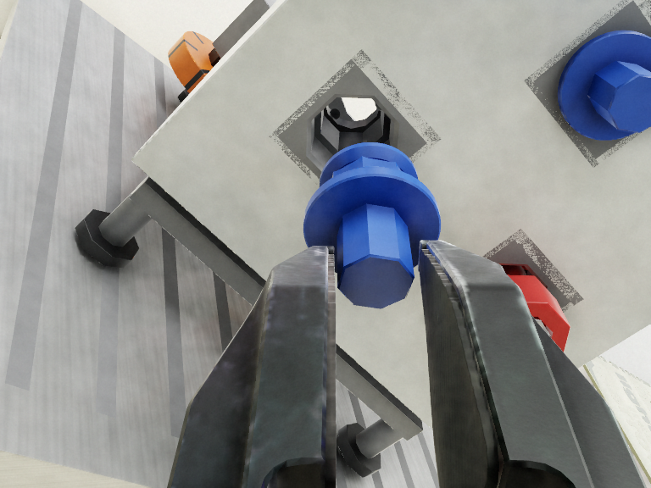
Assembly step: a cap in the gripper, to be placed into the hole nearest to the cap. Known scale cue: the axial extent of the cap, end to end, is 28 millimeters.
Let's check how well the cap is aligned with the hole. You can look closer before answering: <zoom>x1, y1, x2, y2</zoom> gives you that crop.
<zoom>250, 20, 540, 310</zoom>
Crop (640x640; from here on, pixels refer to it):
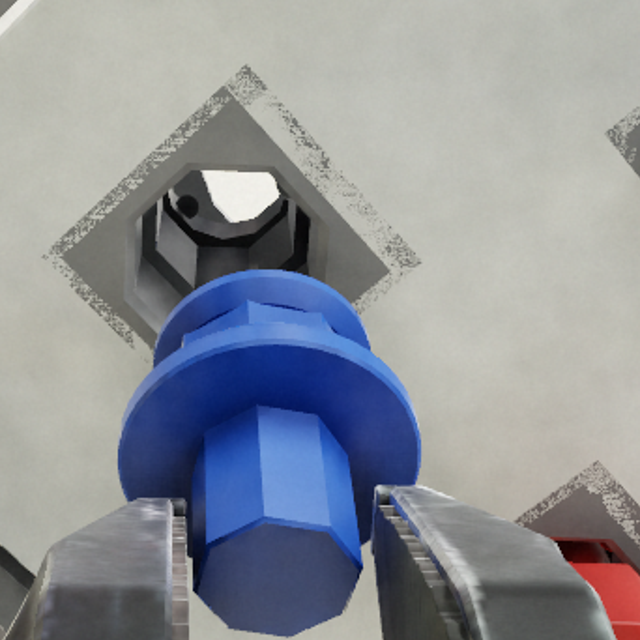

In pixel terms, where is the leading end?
(260, 348)

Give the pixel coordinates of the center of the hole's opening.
(226, 263)

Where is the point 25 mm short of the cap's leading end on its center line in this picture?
(275, 552)

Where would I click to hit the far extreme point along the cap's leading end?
(260, 428)

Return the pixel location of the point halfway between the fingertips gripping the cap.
(263, 524)

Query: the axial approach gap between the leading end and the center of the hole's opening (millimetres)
28.9 mm

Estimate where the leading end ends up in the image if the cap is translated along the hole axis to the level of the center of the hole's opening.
(255, 243)

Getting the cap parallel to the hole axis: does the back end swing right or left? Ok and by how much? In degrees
Left, 1°

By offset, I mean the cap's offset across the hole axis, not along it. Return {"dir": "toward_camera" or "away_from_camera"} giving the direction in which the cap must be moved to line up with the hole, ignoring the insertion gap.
{"dir": "away_from_camera"}

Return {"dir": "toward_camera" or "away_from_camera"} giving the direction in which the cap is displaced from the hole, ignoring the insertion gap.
{"dir": "toward_camera"}

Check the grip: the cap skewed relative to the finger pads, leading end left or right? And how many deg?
0°

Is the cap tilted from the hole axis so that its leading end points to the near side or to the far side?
Near side

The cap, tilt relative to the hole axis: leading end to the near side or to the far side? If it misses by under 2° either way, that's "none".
Near side
